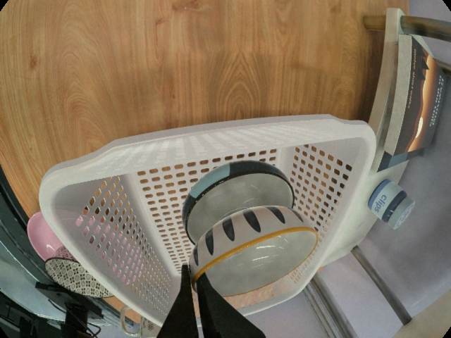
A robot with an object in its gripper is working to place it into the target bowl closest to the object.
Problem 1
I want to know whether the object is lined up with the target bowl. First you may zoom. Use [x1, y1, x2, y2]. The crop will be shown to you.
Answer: [130, 120, 340, 330]
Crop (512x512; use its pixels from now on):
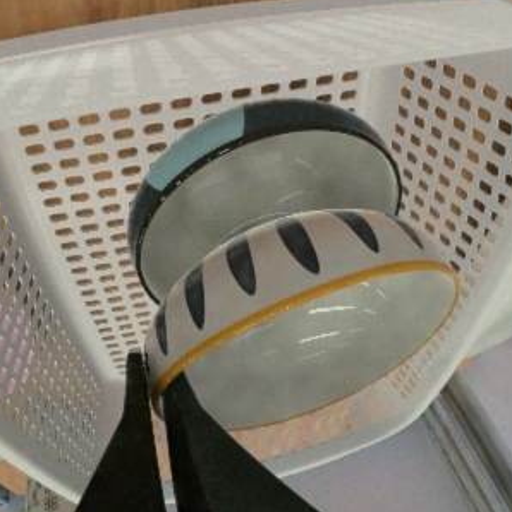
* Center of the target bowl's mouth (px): [278, 245]
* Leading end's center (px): [267, 256]
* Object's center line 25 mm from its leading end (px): [289, 306]
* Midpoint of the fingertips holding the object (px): [151, 376]
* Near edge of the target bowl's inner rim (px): [235, 146]
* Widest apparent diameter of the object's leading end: 130 px
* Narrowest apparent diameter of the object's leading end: 71 px
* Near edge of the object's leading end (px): [249, 220]
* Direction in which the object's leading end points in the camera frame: [-0.28, -0.56, 0.78]
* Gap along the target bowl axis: 3.2 mm
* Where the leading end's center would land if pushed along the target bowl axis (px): [264, 250]
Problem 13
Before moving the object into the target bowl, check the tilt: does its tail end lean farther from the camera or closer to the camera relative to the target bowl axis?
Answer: Farther
